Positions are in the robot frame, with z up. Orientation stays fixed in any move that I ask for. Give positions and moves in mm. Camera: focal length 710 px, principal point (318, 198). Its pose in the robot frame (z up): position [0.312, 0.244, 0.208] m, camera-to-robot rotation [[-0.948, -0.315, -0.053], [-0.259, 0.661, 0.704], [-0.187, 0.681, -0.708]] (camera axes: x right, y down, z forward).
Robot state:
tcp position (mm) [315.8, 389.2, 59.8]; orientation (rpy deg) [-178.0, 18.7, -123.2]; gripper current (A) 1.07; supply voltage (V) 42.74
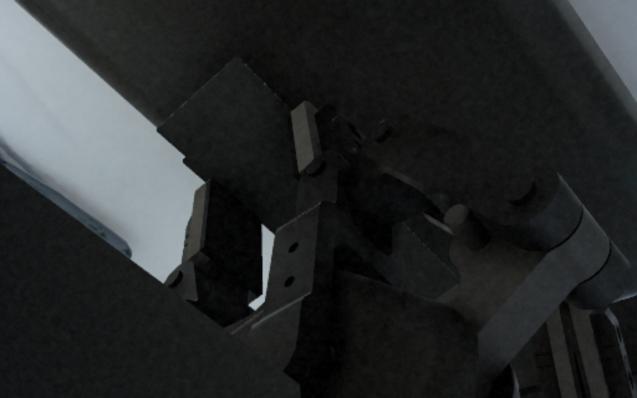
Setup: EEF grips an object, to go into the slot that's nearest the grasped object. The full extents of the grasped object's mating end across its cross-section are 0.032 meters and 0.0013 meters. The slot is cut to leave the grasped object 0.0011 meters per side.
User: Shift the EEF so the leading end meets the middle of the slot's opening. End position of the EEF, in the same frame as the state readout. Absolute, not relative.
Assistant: [249.4, 426.4, 47.4]
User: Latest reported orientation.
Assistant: [-178.0, 18.7, -123.2]
